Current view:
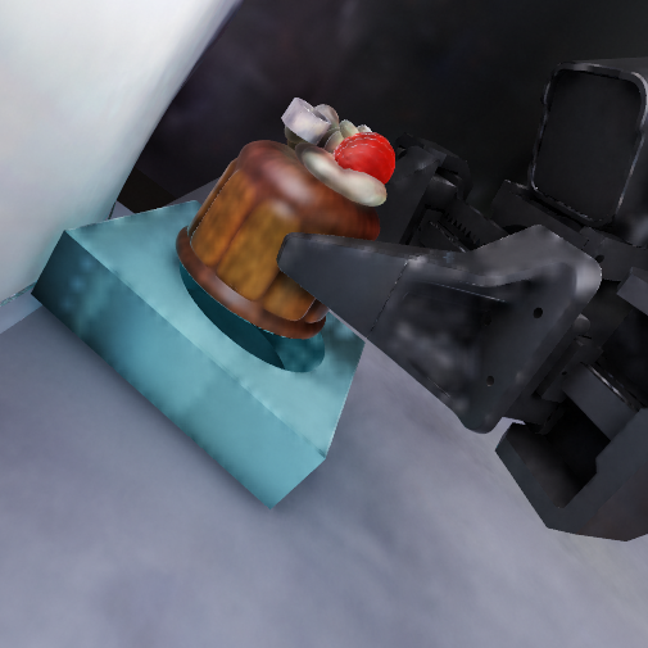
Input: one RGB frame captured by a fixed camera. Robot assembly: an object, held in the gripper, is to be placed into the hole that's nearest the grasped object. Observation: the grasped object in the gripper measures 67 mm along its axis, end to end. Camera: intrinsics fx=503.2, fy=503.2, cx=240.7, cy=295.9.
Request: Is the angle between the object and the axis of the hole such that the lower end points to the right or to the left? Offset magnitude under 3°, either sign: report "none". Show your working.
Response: Lower end at (249, 282)
50 mm back along its center line: (325, 165)
If it were straight, that would be at (334, 172)
The difference has a component of 10.7 px to the left
At about 3.02 px/mm, that's 10.7 / 3.02 = 3.5 mm
Its back end leans asin(3.5 / 50) = 4° that way, so its lower end points to the right
Final answer: Right

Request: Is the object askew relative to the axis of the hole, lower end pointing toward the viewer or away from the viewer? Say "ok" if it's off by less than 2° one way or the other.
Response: ok

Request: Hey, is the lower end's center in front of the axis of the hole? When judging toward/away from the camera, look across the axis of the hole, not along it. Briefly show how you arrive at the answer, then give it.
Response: Lower end at (249, 282), hole at (255, 303)
Gap along the axis ≈ 4.3 mm
Pushed straight in, it lands at (242, 290)
Its miss has a component of 2.4 px away from the viewer
Scale that way ≈ 1.12 px/mm
Offset = 2.4 / 1.12 = 2.1 mm
Final answer: No
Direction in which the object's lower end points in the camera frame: [-0.50, 0.76, 0.41]
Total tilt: 4°
